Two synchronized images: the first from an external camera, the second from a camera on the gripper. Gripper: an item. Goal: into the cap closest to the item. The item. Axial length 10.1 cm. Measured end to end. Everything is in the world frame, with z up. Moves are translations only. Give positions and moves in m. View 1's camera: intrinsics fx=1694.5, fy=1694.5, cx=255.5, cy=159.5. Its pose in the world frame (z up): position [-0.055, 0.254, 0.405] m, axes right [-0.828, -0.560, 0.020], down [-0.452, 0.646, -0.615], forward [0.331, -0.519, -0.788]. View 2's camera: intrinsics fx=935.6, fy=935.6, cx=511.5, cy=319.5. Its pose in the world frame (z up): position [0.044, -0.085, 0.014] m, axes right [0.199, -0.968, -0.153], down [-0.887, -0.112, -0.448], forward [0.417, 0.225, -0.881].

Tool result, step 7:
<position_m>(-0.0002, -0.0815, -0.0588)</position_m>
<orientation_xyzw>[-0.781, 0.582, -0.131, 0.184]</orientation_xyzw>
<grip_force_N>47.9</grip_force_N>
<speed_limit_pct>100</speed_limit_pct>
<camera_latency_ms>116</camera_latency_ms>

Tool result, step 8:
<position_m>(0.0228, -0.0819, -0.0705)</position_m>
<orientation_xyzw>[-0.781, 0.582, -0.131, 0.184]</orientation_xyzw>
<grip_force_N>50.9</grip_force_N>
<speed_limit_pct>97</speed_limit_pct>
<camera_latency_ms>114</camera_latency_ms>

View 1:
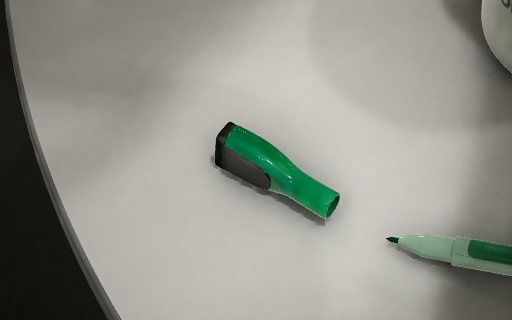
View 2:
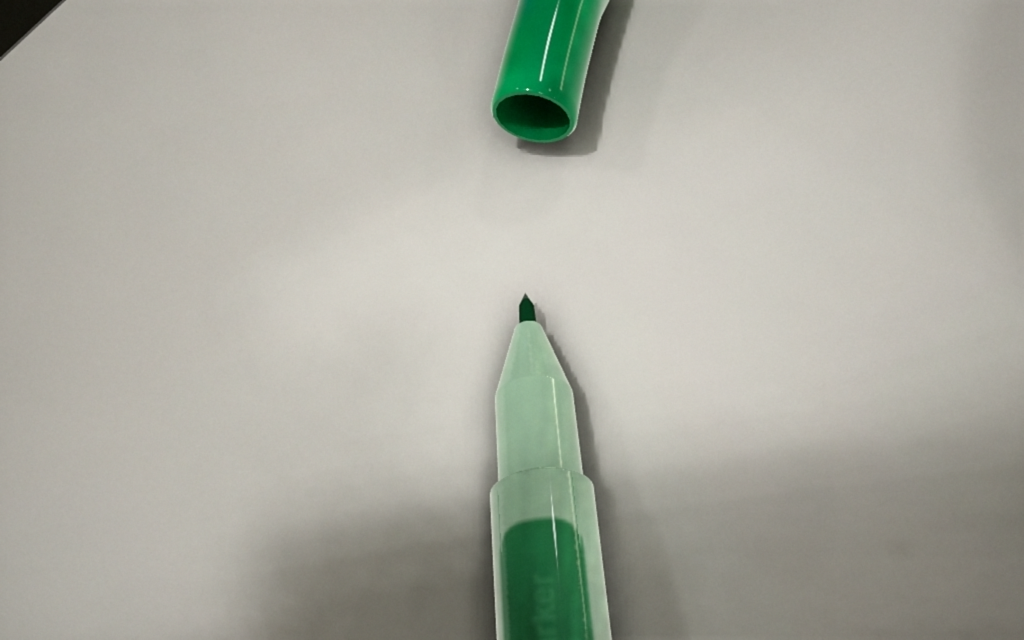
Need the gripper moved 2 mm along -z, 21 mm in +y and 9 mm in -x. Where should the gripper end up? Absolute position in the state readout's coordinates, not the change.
(0.0138, -0.0609, -0.0725)

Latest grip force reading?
50.9 N
